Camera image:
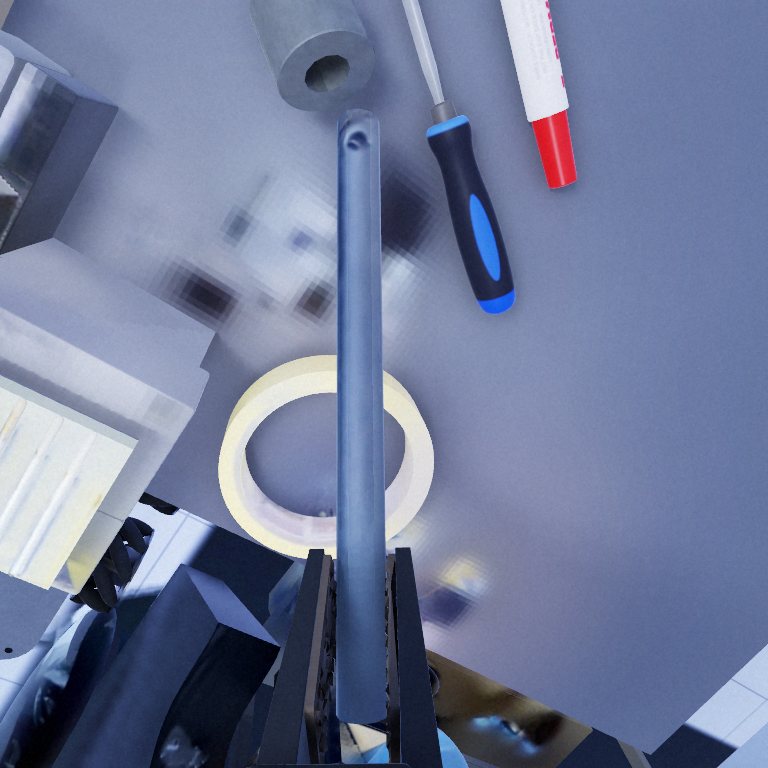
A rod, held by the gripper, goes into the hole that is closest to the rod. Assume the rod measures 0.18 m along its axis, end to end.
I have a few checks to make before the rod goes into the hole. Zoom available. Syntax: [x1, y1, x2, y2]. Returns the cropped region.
[230, 30, 490, 290]
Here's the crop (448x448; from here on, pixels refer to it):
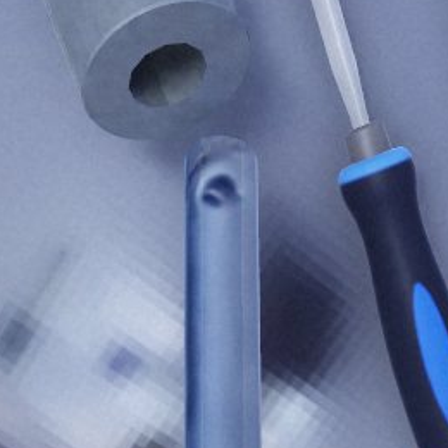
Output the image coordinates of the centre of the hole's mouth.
(167, 76)
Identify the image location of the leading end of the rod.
(220, 159)
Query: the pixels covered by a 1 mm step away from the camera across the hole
3.7
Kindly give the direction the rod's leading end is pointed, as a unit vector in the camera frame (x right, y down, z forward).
[-0.01, -0.98, 0.19]
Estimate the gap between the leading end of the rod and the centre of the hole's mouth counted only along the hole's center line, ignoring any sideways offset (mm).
17.1
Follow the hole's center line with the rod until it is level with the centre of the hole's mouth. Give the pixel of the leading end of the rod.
(190, 86)
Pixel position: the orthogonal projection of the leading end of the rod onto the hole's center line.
(198, 151)
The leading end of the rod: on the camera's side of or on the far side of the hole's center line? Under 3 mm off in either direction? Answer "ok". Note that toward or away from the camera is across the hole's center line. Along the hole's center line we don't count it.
Far side
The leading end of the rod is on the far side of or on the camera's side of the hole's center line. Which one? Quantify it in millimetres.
5.4 mm to the far side
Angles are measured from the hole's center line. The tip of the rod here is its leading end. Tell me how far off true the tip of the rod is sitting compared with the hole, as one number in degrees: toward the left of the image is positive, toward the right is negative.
-19.4°
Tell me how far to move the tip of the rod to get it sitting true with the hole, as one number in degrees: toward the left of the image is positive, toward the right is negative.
19.4°
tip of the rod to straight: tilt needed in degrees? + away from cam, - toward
-4.5°
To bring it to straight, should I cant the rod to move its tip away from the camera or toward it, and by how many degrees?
Tip toward the camera, 4.5°
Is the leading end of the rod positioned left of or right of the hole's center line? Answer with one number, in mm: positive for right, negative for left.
+3.3
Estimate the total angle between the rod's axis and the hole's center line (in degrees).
19.9
